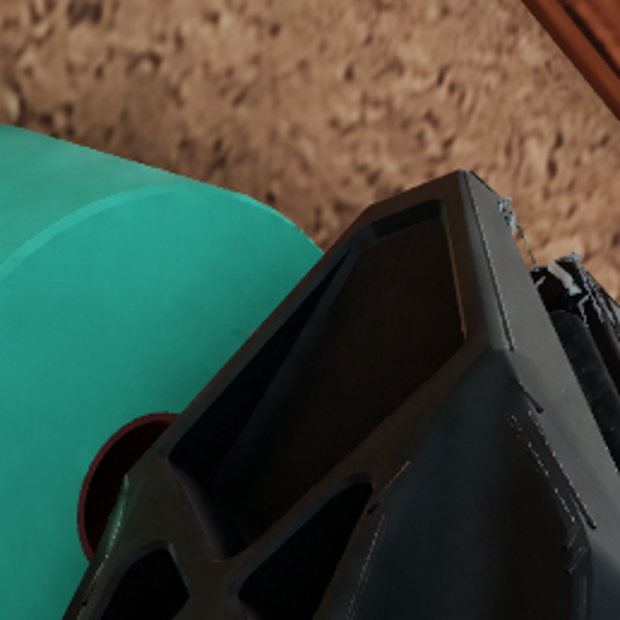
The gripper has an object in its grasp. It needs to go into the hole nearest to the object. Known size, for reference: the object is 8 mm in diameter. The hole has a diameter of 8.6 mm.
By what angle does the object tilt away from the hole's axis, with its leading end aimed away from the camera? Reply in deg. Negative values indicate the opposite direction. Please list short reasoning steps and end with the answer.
If it were straight, the object would be seen about 43° from end-on
It's seen about 33° from end-on
Its back end leans 43 - 33 = 10° nearer to the camera, so its leading end points further from the camera
Final answer: +10
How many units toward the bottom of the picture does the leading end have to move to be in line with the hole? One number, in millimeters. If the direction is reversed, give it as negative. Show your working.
Leading end at [229, 330], hole at [149, 499]
Gap along the axis ≈ 3.4 mm
Pushed straight in, it lands at [188, 315]
Its miss has a component of 185.1 px toward the top of the picture
Scale that way ≈ 18.92 px/mm
Offset = 185.1 / 18.92 = 9.8 mm
Final answer: +9.8
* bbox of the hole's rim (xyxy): [84, 421, 211, 576]
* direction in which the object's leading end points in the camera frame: [-0.48, -0.15, 0.86]
